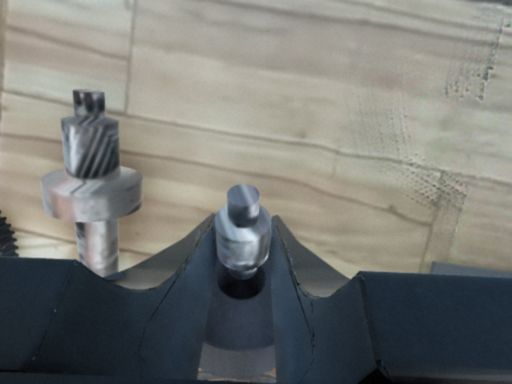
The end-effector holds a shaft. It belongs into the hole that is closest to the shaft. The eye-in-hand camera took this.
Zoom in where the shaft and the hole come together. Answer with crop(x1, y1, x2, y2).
crop(140, 150, 350, 360)
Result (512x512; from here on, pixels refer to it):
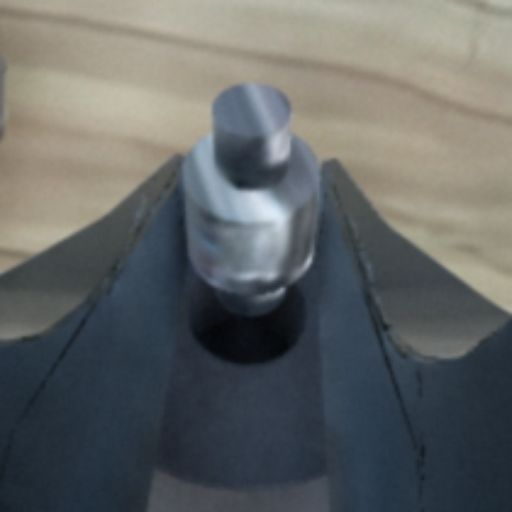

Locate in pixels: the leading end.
(250, 286)

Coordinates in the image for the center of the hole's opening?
(246, 309)

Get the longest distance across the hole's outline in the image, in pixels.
120

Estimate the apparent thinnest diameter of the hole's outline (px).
103

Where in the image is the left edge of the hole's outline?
(186, 303)

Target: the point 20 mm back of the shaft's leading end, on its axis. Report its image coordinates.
(251, 212)

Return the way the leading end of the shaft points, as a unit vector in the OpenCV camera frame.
[-0.03, 0.76, 0.65]

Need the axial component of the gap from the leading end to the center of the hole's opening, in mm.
14.9

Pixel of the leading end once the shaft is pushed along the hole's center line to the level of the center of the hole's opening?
(246, 331)

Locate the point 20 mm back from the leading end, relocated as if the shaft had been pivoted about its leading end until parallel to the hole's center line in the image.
(258, 216)

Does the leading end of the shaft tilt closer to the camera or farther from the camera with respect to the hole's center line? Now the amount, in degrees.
2° closer

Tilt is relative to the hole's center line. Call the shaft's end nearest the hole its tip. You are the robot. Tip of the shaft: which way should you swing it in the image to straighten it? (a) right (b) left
b

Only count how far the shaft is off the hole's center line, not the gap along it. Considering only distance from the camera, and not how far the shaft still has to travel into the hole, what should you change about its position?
Move it farther from the camera
